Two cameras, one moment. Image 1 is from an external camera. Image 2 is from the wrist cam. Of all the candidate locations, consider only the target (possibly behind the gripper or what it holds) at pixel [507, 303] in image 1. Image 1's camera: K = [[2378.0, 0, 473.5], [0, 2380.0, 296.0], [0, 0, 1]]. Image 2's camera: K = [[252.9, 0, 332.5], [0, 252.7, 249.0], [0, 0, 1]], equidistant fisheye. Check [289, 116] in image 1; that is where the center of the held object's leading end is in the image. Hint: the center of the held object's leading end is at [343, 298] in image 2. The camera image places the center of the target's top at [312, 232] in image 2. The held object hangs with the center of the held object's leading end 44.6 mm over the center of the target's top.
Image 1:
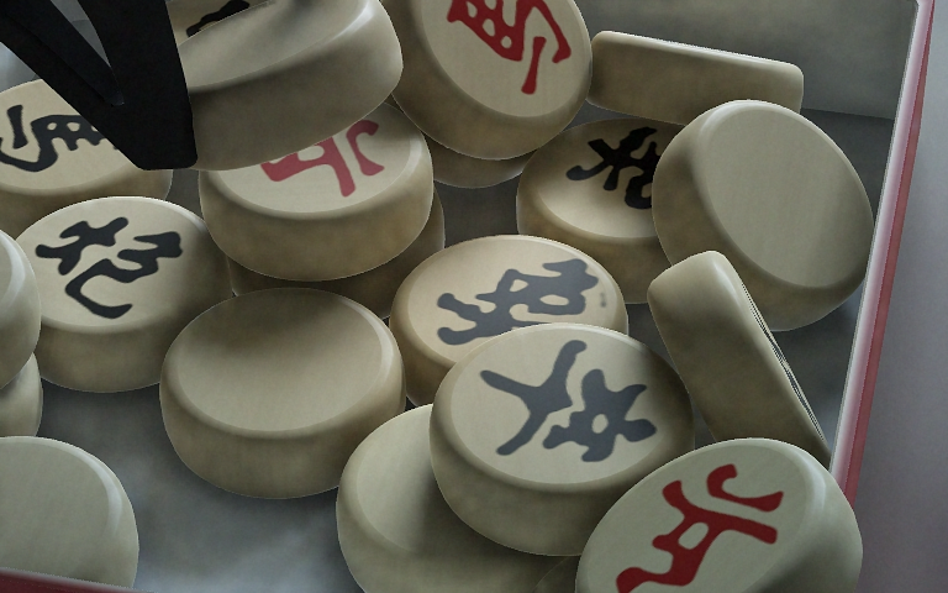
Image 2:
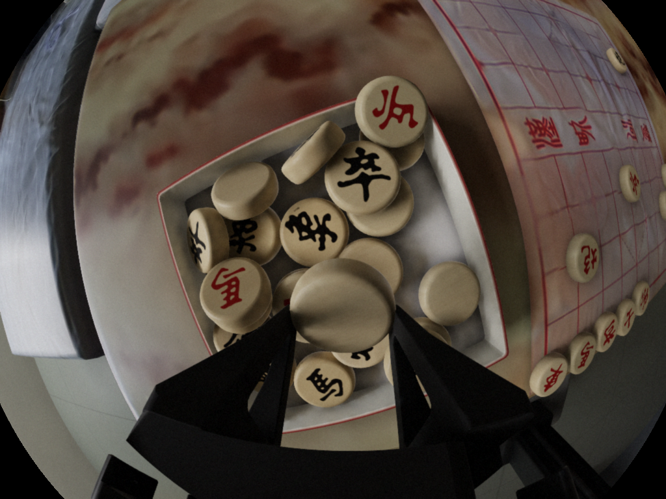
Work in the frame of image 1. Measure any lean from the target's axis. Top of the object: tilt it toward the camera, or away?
Toward
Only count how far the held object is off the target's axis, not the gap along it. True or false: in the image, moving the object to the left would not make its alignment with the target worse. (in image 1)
False
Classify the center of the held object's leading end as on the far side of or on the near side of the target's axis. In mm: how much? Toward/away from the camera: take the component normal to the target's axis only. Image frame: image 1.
3.5 mm to the far side
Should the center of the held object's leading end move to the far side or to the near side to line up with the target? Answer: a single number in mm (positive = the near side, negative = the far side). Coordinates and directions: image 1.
3.5
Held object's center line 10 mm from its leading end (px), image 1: [269, 66]
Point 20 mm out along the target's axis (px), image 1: [505, 222]
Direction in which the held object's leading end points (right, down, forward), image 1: [0.33, 0.85, 0.40]
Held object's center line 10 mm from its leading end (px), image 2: [342, 312]
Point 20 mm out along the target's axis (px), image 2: [307, 231]
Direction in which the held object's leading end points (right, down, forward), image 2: [0.09, -0.44, 0.90]
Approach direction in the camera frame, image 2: [0.06, -0.04, 1.00]
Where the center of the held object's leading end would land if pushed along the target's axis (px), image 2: [345, 282]
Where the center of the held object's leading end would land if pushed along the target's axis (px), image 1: [308, 303]
